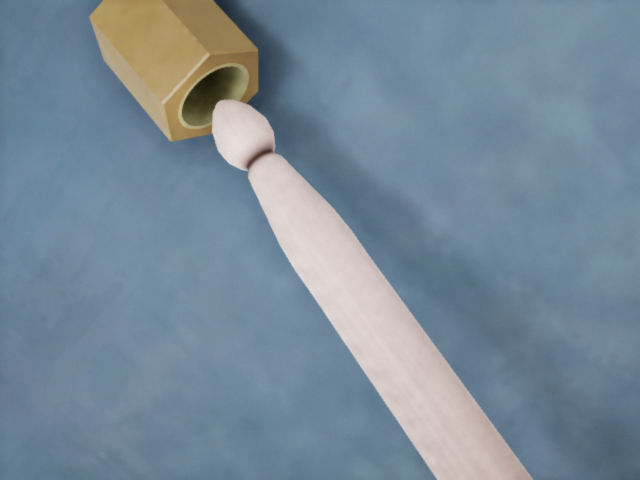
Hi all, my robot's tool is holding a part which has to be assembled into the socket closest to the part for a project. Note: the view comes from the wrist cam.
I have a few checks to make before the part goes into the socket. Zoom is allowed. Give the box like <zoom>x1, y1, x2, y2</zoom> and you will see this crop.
<zoom>110, 30, 350, 270</zoom>
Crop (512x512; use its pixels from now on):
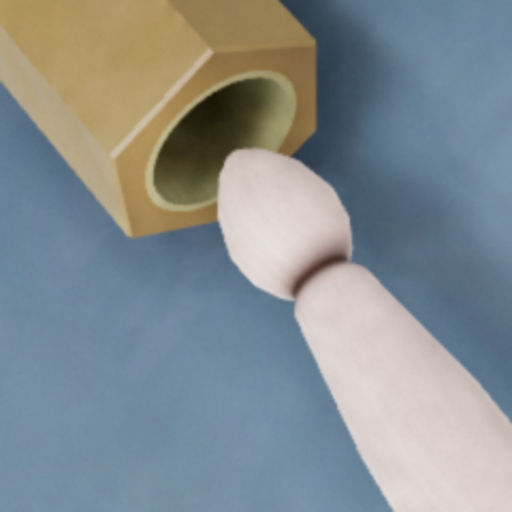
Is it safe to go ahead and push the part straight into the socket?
No. Tilt the part's back end 5° to the right and 4° further from the camera, pivoting on its leading end. Then push it straight in.
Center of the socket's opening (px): x=222, y=143
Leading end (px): x=234, y=155
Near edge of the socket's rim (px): x=192, y=108
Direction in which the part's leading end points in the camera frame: [-0.55, -0.77, 0.33]
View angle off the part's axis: 56°
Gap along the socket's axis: 1 mm
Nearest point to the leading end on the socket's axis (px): x=229, y=150
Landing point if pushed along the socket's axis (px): x=228, y=148
